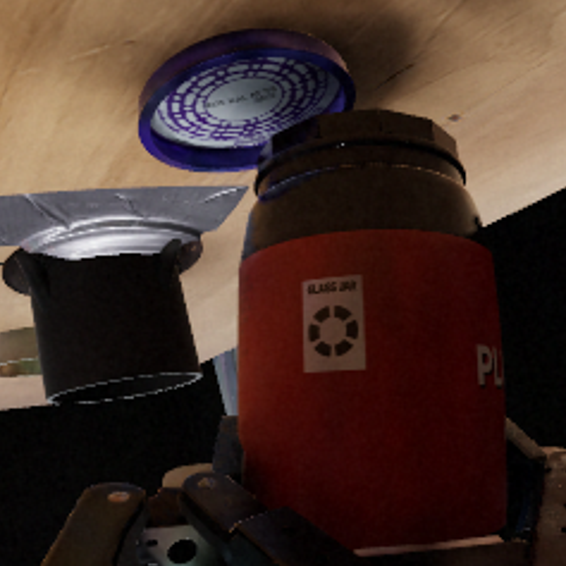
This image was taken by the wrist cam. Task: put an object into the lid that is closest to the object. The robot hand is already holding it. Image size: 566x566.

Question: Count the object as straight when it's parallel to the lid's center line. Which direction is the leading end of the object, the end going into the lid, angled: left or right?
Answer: right
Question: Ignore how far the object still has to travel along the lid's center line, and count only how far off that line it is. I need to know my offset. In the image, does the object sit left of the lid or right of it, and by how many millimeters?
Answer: Right of it, 28.6 mm
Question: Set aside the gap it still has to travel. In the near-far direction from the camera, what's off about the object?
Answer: It's too far from the camera.
